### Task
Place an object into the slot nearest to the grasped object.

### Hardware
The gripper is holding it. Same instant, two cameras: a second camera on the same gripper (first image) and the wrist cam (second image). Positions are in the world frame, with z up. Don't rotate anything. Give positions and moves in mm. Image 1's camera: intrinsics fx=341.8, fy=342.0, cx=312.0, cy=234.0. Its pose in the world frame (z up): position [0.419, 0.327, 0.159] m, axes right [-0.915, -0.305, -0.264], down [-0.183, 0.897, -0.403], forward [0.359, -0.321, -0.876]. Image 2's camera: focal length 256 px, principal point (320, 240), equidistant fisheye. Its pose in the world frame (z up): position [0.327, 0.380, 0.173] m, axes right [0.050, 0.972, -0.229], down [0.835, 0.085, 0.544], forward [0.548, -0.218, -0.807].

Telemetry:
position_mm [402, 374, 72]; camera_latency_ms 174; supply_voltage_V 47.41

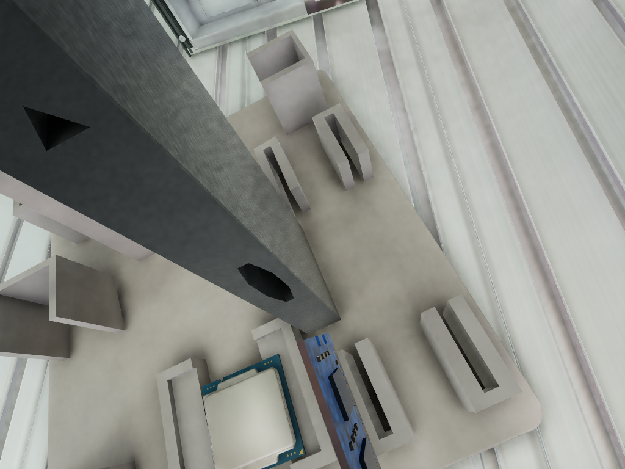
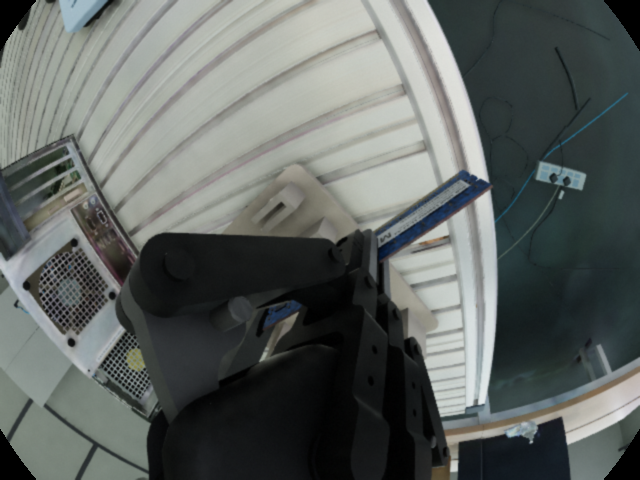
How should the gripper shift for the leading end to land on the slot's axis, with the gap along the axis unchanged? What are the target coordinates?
[409, 380, 62]
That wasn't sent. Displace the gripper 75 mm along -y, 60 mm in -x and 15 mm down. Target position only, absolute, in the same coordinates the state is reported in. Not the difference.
[342, 299, 57]
